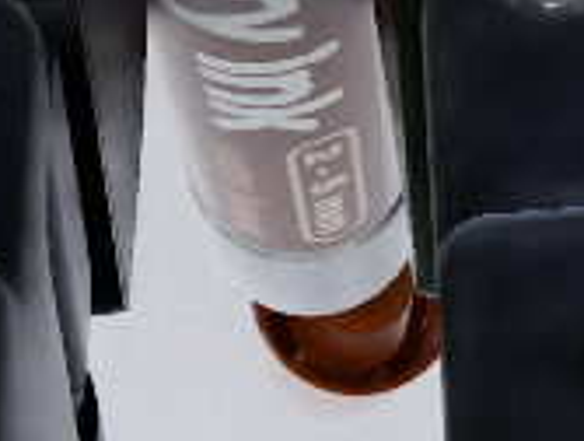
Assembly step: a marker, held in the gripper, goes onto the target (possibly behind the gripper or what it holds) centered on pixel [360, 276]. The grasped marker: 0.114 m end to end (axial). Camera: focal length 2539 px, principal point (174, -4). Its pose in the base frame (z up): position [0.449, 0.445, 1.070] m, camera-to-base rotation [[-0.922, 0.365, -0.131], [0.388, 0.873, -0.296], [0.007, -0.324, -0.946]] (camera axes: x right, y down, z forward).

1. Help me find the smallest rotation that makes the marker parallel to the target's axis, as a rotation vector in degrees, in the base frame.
[-6, -5, 0]
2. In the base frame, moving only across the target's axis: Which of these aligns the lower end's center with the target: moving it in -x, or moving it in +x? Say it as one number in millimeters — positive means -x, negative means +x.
+1.8
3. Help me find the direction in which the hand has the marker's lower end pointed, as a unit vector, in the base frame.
[-0.08, 0.10, -0.99]
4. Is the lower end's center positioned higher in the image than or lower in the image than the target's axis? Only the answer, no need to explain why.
Higher
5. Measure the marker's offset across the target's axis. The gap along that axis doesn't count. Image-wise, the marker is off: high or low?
High
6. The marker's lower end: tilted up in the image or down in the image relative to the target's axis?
Down
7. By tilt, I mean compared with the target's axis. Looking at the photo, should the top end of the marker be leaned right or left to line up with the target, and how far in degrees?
Right, 7°
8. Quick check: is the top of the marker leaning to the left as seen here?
Yes.
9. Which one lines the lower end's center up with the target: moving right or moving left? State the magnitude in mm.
4.1 mm right
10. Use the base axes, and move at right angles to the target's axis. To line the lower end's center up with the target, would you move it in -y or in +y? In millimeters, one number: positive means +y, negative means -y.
+6.2
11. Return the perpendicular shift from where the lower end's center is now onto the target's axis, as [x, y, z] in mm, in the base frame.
[-1.8, 6.2, 0.0]
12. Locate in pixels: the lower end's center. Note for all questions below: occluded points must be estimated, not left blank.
(311, 212)
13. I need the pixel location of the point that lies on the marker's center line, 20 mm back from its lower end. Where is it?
(296, 134)
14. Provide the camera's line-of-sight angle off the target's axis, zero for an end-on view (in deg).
13
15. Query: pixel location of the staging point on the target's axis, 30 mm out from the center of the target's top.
(392, 185)
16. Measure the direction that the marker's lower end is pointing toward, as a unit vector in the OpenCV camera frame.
[0.11, 0.38, 0.92]
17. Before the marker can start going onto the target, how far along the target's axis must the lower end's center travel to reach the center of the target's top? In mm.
Can't tell exactly from nearly end-on: about 0 to 9 mm. A look from the side would help.
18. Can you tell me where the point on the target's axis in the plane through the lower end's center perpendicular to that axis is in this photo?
(362, 272)
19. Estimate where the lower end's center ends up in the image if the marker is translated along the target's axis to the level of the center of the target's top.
(310, 217)
